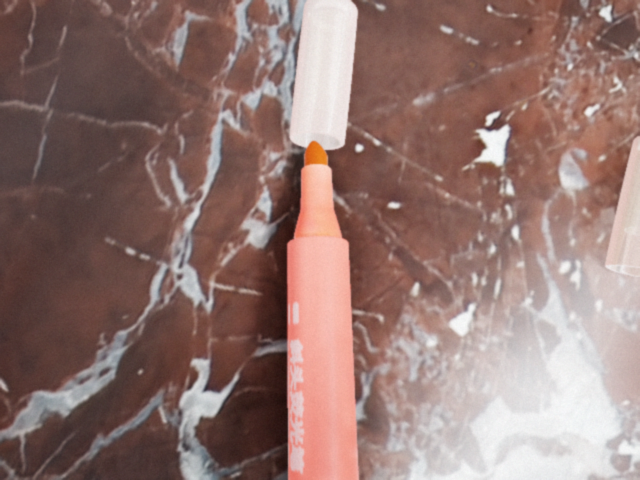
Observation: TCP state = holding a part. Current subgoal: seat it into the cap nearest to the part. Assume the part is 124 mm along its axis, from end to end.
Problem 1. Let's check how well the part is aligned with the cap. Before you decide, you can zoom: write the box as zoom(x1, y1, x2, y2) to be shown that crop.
zoom(250, 100, 400, 250)
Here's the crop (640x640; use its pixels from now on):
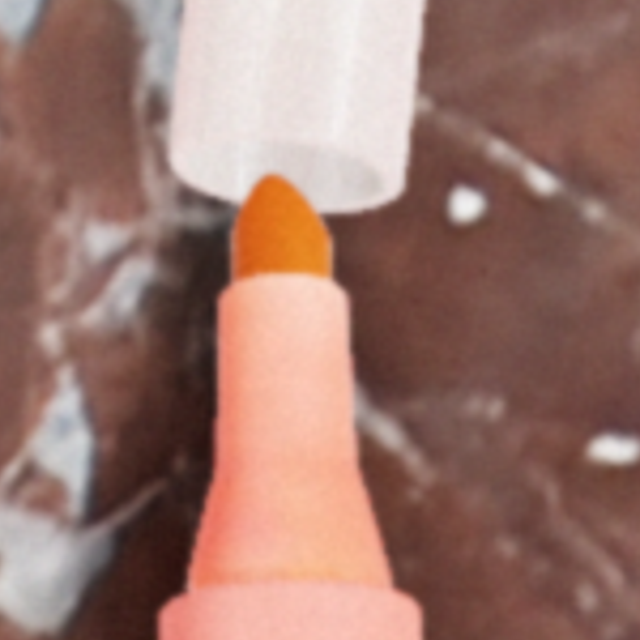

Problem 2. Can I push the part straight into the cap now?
No. Swing the part's rear end 7° to the left and 10° away from the viewer, pivoting on its leading end. Then guide it straight in.

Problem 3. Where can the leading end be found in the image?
[280, 191]

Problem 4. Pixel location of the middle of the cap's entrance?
[285, 175]

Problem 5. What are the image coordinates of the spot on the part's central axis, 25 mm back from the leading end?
[289, 590]

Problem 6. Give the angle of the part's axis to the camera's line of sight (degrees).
63°

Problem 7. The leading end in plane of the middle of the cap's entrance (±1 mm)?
Yes

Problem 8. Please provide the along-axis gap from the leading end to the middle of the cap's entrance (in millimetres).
0.9 mm

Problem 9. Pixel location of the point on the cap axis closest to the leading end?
[284, 190]

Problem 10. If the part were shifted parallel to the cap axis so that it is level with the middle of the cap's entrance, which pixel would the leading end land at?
[281, 176]
